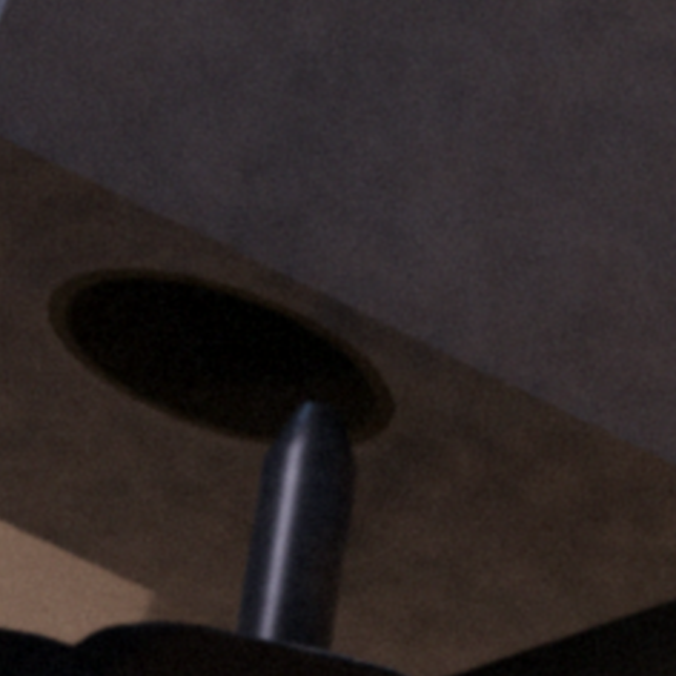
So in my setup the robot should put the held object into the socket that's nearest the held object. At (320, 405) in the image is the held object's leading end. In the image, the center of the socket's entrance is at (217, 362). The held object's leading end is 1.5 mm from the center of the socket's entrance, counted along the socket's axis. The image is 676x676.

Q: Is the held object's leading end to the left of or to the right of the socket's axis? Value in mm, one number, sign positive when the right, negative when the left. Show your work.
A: Leading end at (320, 405), socket at (217, 362)
Gap along the axis ≈ 1.5 mm
Pushed straight in, it lands at (326, 384)
Its miss has a component of 110.6 px to the right
Scale that way ≈ 15.56 px/mm
Offset = 110.6 / 15.56 = 7.1 mm
So: 7.1

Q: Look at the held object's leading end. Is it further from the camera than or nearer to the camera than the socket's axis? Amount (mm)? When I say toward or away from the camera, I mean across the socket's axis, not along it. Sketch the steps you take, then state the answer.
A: Leading end at (320, 405), socket at (217, 362)
Gap along the axis ≈ 1.5 mm
Pushed straight in, it lands at (326, 384)
Its miss has a component of 13.1 px nearer to the camera
Scale that way ≈ 6.21 px/mm
Offset = 13.1 / 6.21 = 2.1 mm
So: nearer, 2.1 mm

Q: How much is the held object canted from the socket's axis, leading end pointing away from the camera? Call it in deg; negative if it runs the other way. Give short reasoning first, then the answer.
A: If it were straight, the held object would be seen about 66° from end-on
It's seen about 74° from end-on
Its rear end leans 74 - 66 = 8° further from the camera, so its leading end points nearer to the camera
So: -8

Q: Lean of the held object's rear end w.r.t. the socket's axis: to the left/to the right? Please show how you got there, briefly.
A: Leading end at (320, 405)
10 mm back along its center line: (296, 555)
If it were straight, that would be at (274, 543)
The difference has a component of 25.1 px to the right
At about 16.13 px/mm, that's 25.1 / 16.13 = 1.6 mm
Its rear end leans asin(1.6 / 10) = 9° that way, so its leading end points to the left
So: right

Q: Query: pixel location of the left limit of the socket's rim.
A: (65, 311)

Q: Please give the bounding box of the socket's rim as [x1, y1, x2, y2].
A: [65, 278, 375, 440]

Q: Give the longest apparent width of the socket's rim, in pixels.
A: 324 px

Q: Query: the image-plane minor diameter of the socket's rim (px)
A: 129 px

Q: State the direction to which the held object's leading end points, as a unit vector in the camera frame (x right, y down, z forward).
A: [0.20, -0.94, 0.28]
